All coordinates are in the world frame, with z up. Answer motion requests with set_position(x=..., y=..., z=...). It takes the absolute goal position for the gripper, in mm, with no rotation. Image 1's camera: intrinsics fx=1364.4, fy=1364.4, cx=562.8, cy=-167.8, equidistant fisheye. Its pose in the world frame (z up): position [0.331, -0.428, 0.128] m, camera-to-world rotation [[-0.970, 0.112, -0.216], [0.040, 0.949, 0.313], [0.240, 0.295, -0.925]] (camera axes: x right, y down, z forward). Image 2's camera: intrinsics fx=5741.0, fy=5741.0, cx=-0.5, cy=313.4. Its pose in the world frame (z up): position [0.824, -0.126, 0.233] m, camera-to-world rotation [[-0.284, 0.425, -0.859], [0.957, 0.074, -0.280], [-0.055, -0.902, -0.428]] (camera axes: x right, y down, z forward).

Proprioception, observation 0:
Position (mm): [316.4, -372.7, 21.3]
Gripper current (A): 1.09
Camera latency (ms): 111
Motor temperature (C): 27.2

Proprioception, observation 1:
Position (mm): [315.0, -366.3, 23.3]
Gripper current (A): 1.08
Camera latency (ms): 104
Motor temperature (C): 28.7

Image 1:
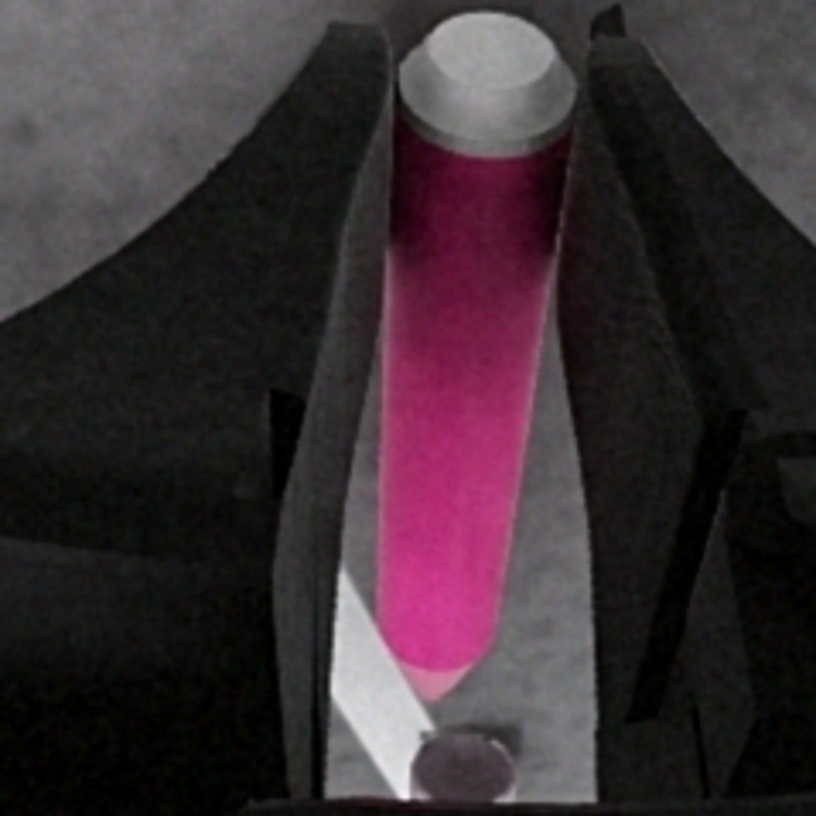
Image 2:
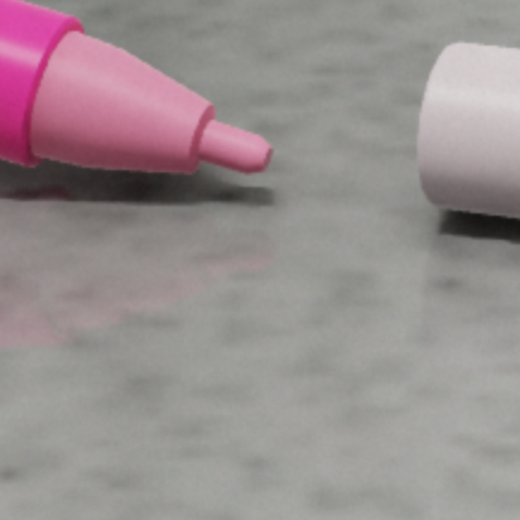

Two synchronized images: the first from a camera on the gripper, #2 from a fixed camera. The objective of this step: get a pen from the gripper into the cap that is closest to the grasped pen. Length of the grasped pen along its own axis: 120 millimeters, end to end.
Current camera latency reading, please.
104 ms
